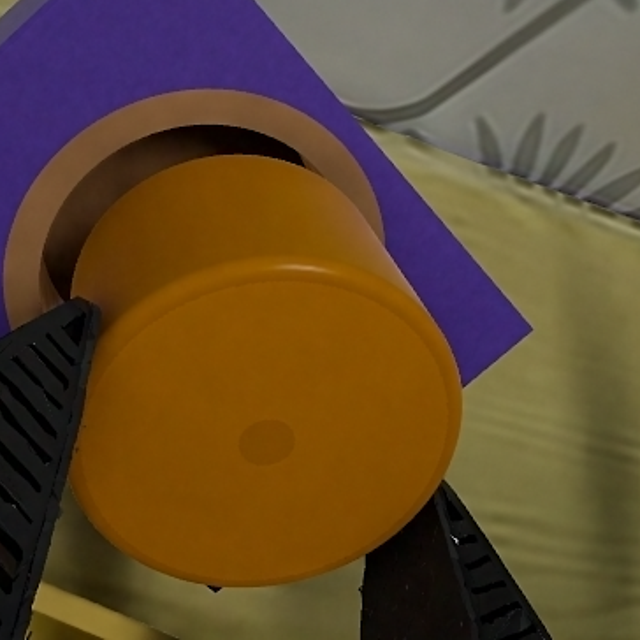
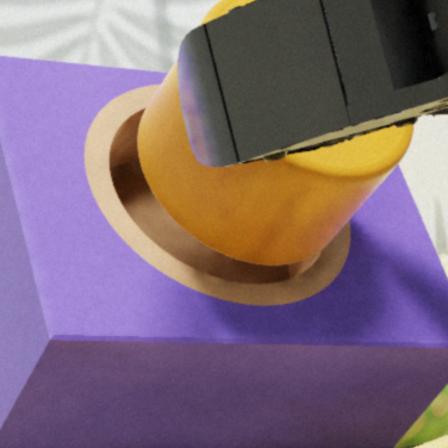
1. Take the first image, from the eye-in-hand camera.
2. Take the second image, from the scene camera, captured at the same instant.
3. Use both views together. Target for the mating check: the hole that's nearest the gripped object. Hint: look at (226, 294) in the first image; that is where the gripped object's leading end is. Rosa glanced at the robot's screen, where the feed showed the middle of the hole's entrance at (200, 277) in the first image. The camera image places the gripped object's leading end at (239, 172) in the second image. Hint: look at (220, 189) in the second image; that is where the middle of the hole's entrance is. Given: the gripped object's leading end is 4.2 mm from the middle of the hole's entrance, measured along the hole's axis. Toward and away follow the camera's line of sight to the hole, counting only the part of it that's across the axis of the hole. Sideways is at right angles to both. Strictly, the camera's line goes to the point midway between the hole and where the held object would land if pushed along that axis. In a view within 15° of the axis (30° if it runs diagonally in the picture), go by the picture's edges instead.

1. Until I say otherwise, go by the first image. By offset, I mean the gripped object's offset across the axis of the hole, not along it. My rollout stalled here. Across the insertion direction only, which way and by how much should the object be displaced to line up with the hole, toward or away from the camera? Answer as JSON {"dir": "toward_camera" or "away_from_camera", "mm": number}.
{"dir": "toward_camera", "mm": 3}
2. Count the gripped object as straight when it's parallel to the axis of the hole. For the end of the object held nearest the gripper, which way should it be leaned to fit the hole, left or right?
right
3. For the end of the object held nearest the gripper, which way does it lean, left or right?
left
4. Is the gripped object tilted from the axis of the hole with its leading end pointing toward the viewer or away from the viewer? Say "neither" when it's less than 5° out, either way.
neither
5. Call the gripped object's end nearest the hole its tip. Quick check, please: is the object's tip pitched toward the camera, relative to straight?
Yes
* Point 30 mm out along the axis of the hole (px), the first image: (237, 371)
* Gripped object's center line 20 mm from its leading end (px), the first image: (246, 365)
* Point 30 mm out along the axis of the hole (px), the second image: (272, 103)
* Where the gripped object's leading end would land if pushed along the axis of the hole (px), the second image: (232, 184)
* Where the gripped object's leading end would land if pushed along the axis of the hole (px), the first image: (222, 283)
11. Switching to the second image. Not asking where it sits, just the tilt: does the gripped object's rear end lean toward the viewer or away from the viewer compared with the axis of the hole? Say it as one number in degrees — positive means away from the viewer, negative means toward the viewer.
-4
